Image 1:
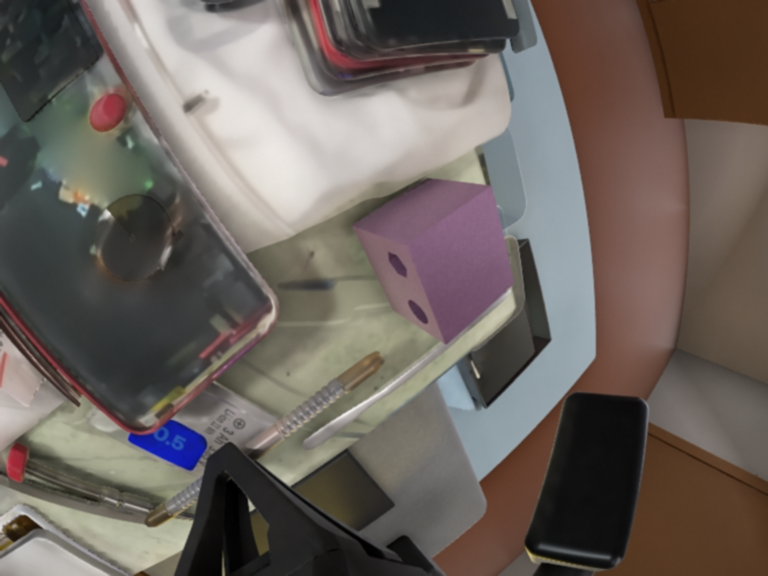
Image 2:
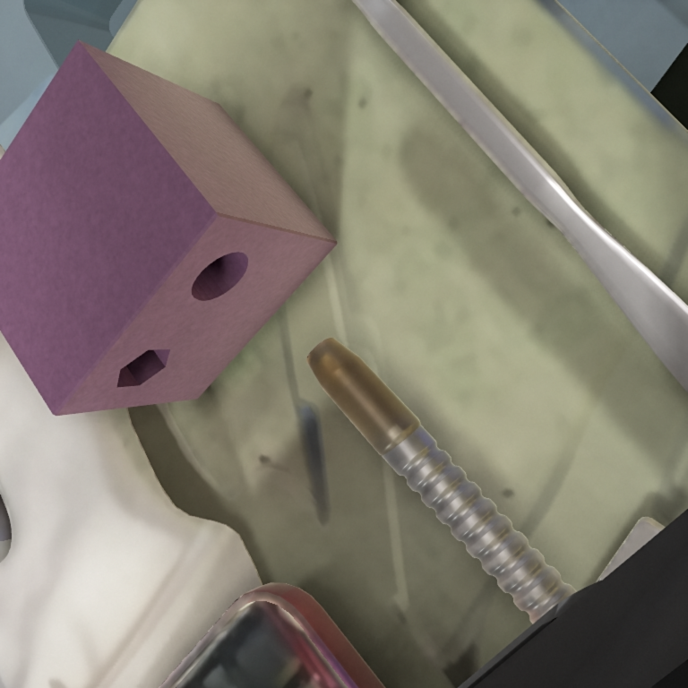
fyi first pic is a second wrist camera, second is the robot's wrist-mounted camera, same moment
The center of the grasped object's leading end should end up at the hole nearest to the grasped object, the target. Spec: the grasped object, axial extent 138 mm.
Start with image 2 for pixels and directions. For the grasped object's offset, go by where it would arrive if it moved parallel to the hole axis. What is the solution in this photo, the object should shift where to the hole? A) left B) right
A
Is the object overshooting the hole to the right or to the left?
right
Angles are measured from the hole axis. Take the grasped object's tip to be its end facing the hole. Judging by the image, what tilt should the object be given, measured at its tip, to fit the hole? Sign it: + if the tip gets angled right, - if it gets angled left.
4°
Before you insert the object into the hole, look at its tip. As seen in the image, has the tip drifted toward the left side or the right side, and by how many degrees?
The left side, 4 degrees
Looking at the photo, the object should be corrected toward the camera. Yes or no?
No
